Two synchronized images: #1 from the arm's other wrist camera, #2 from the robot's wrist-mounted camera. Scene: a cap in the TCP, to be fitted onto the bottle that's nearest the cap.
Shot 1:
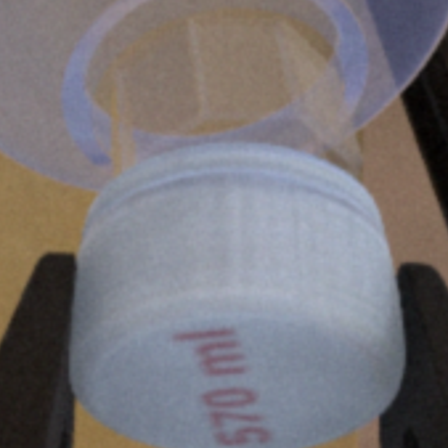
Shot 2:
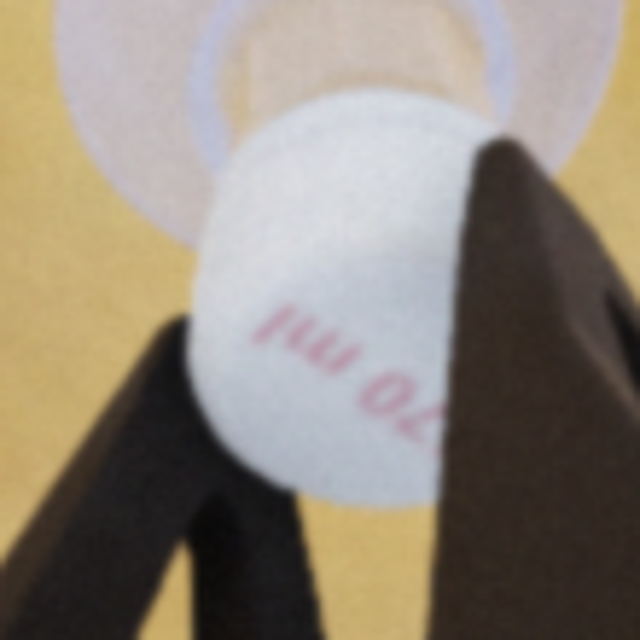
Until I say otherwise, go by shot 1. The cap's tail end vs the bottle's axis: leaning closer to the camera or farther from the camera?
farther
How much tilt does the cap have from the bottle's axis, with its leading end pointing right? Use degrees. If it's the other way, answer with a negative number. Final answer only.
7
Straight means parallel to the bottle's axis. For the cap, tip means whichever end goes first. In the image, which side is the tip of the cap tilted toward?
Right
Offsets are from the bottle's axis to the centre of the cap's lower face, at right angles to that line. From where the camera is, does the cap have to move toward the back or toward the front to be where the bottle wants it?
front
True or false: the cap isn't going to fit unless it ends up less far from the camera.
True
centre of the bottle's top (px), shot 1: (238, 196)
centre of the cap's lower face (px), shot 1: (232, 235)
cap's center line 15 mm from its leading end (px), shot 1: (234, 359)
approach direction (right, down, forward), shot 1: [-0.12, -0.72, 0.69]
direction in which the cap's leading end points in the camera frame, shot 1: [0.00, -0.76, 0.65]
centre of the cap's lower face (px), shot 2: (376, 222)
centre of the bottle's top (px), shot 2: (367, 178)
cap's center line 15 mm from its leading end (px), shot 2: (381, 348)
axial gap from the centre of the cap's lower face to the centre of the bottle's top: 4 mm
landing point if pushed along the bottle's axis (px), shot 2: (373, 199)
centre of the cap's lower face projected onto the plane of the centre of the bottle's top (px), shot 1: (228, 210)
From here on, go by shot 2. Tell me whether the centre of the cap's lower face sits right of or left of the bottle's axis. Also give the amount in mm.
0 mm
